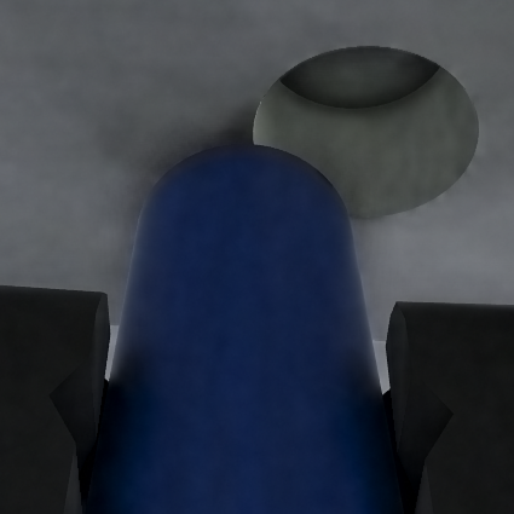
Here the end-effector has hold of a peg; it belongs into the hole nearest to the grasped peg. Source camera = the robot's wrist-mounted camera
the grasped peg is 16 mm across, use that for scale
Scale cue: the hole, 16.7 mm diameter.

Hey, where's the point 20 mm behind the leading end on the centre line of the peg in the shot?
(243, 430)
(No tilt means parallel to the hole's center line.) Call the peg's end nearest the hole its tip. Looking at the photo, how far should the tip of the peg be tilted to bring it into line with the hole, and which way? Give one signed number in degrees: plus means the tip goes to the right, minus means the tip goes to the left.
2°
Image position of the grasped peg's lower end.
(244, 238)
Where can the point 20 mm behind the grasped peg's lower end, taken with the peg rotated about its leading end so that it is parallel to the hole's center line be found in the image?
(233, 497)
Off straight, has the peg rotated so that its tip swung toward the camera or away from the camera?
Away from the camera
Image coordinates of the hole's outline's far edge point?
(363, 217)
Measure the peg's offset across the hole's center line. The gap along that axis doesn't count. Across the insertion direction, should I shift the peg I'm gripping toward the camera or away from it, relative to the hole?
I should shift it toward the camera.
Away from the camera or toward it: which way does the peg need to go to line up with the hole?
toward
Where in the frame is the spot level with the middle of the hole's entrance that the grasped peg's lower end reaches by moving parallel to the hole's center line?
(246, 184)
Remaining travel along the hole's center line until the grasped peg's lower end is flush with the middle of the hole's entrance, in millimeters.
5.7 mm
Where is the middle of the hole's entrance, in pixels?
(364, 137)
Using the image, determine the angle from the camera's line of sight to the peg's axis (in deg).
31°
